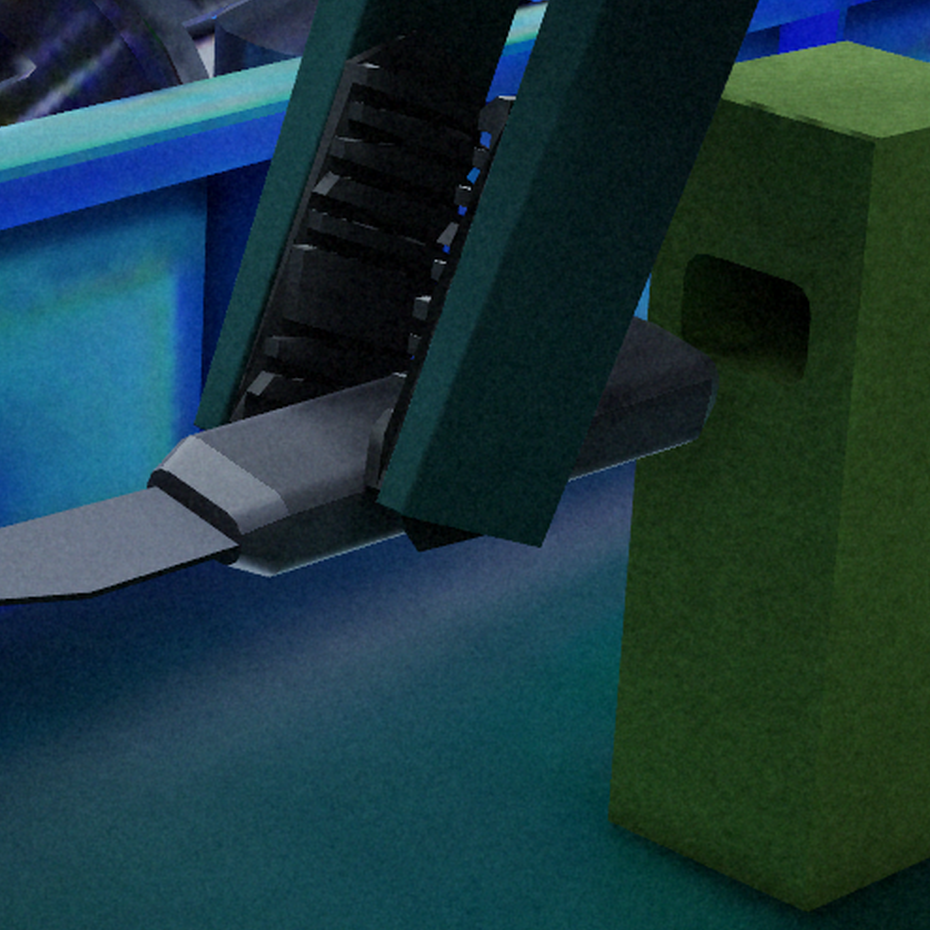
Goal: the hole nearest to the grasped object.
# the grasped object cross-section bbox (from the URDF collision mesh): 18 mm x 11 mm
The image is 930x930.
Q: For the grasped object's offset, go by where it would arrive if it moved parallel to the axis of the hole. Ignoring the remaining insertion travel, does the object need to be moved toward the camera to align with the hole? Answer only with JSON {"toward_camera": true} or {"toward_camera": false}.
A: {"toward_camera": false}

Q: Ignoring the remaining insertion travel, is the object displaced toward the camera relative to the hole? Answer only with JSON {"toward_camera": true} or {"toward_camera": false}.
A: {"toward_camera": true}

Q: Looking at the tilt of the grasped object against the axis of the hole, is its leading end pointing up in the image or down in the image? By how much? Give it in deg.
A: 1° up

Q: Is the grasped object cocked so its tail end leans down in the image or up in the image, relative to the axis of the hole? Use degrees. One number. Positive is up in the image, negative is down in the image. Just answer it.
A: -1

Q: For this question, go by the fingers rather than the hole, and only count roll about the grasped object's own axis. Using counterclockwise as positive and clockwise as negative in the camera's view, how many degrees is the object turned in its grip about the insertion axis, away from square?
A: -10°

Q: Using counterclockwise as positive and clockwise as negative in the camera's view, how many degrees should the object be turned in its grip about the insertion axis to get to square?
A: +10°

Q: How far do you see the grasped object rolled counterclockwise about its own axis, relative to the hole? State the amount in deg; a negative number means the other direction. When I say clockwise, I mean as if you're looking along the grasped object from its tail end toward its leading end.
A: -11
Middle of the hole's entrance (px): (744, 319)
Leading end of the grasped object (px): (673, 368)
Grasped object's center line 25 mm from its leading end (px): (528, 413)
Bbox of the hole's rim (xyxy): [678, 247, 813, 393]
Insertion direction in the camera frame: [0.69, -0.16, 0.70]
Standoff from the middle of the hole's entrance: 16.5 mm
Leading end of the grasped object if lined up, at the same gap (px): (654, 344)
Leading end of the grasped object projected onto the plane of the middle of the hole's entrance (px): (763, 343)
